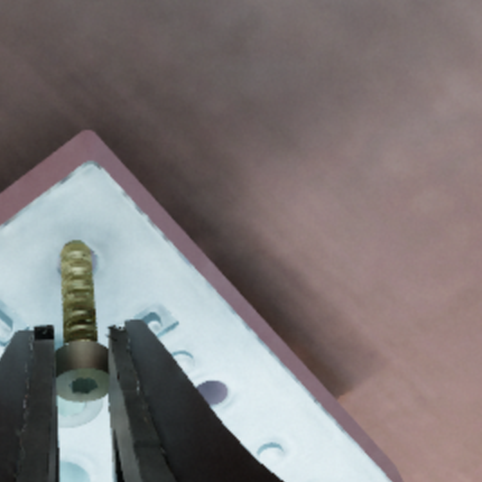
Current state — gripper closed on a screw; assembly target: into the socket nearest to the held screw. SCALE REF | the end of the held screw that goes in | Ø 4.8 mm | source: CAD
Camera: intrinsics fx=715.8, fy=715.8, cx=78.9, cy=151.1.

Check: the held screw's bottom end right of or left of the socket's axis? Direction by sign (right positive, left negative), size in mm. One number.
-0.3

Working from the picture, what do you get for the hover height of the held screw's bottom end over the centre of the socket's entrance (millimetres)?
4.0 mm

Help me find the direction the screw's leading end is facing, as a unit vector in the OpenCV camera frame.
[-0.05, -0.64, 0.77]

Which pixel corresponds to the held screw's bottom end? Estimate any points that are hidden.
(75, 247)

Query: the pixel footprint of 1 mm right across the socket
6.0

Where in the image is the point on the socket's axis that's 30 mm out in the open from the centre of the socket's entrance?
(85, 400)

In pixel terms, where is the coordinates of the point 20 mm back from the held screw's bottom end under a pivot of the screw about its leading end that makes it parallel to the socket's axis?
(79, 333)

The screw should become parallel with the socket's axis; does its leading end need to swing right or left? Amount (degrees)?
0°

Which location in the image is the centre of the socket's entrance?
(77, 263)

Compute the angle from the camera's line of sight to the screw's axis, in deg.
48°

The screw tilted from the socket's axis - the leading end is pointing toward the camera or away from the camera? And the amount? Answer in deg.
Toward, 13°

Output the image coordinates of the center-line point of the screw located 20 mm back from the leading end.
(81, 356)

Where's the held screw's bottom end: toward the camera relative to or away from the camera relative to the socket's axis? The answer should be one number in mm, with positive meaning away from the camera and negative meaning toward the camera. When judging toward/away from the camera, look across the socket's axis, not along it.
-6.0

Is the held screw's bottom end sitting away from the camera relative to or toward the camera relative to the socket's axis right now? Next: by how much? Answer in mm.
Toward, 6.0 mm

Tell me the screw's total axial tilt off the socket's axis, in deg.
13°
